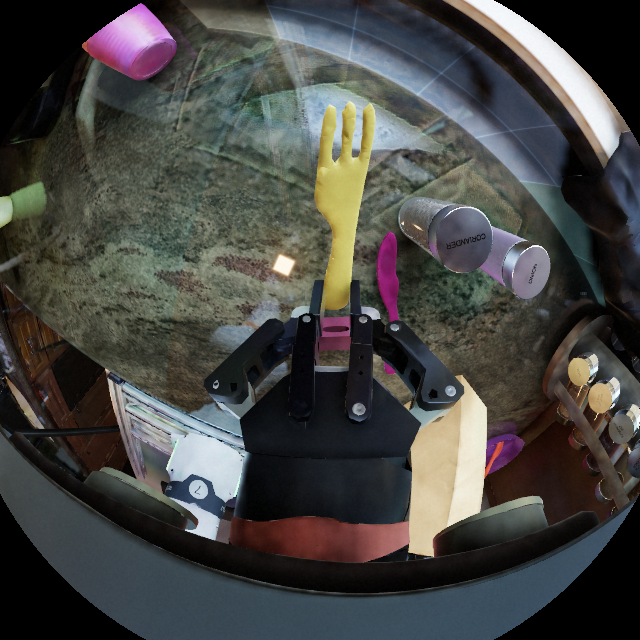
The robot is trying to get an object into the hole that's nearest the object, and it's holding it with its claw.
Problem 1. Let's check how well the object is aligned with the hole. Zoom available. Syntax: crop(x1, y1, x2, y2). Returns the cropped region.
crop(270, 230, 380, 340)
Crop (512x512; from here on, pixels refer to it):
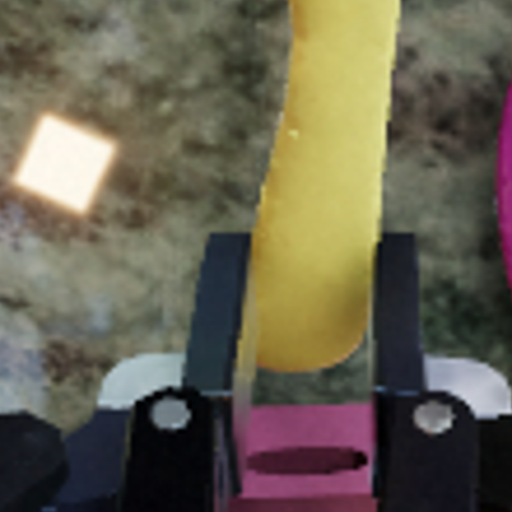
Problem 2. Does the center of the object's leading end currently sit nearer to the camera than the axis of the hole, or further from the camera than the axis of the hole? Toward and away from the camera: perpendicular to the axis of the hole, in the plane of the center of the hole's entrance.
Further
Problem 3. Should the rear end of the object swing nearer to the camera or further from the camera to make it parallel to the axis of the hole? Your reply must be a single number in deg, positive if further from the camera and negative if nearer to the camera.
2
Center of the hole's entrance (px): [306, 461]
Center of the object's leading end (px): [297, 367]
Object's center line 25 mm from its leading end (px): [303, 296]
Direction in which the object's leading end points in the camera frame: [0.01, 0.42, 0.91]
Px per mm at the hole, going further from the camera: 4.7
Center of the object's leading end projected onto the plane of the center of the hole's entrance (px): [292, 410]
